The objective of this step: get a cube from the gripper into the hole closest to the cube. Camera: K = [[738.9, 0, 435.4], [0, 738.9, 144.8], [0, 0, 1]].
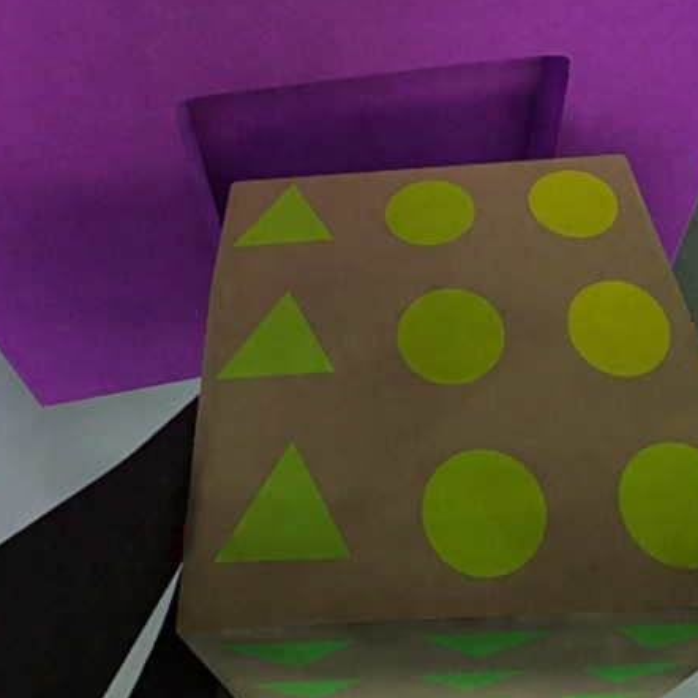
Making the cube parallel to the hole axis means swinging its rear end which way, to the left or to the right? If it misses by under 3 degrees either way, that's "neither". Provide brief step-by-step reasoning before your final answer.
Leading end at (439, 279)
50 mm back along its center line: (460, 620)
If it were straight, that would be at (529, 608)
The difference has a component of 70.6 px to the left
At about 8.18 px/mm, that's 70.6 / 8.18 = 8.6 mm
Its rear end leans asin(8.6 / 50) = 10° that way, so its leading end points to the right
Final answer: right
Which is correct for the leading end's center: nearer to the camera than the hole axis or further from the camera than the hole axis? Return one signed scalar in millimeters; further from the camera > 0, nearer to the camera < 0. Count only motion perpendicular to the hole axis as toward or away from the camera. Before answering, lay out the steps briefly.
Leading end at (439, 279), hole at (386, 208)
Gap along the axis ≈ 15.7 mm
Pushed straight in, it lands at (420, 211)
Its miss has a component of 11.0 px further from the camera
Scale that way ≈ 3.53 px/mm
Offset = 11.0 / 3.53 = 3.1 mm
Final answer: 3.1
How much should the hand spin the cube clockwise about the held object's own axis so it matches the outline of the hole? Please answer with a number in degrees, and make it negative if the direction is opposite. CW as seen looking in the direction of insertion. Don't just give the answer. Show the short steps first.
Across its leading end, its midline runs from (272, 291) to (606, 267)
Matched to the hole, that would run from (270, 284) to (604, 275)
So it's rolled about 4° anticlockwise
Final answer: 4
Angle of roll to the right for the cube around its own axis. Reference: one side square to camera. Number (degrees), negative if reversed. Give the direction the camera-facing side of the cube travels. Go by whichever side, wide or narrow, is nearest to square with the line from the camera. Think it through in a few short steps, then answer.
Across its leading end, its midline runs from (272, 291) to (606, 267)
Square to the camera, that would run from (271, 290) to (606, 269)
So it's rolled about 1° to the left
Final answer: -1
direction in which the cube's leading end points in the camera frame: [-0.05, -0.71, 0.71]
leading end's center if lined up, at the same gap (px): (402, 278)
